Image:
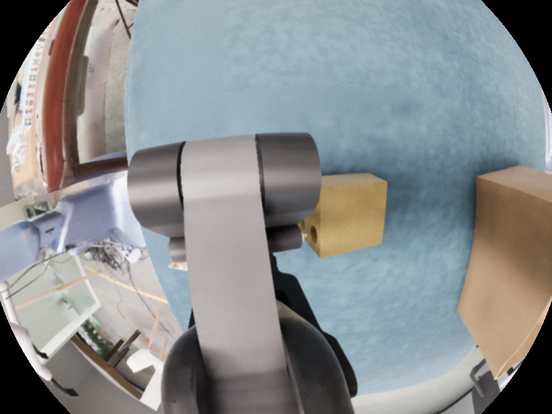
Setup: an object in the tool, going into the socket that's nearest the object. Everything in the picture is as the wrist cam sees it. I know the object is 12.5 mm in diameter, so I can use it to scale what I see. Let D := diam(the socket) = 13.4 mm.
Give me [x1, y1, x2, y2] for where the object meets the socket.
[270, 180, 370, 280]
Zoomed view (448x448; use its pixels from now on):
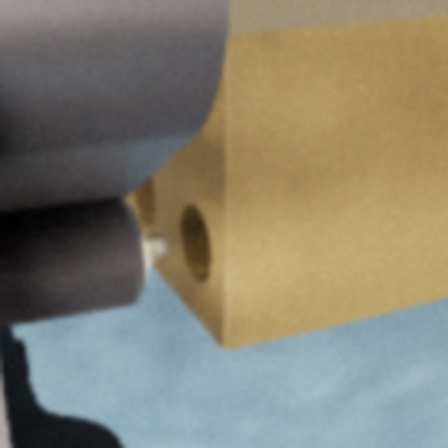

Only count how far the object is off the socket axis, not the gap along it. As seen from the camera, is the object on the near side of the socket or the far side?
near

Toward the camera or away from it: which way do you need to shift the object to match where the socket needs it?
Away

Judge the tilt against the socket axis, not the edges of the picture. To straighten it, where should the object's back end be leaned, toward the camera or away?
It should be leaned away from the camera.

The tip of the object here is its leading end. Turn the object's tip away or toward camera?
toward
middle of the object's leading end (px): (162, 243)
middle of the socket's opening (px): (195, 243)
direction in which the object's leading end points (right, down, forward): [0.91, -0.17, 0.39]
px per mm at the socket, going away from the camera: 2.0
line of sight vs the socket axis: 70°
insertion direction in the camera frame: [0.98, -0.12, 0.18]
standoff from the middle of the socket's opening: 7 mm
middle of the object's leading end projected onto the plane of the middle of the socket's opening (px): (200, 237)
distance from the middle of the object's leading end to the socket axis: 3 mm
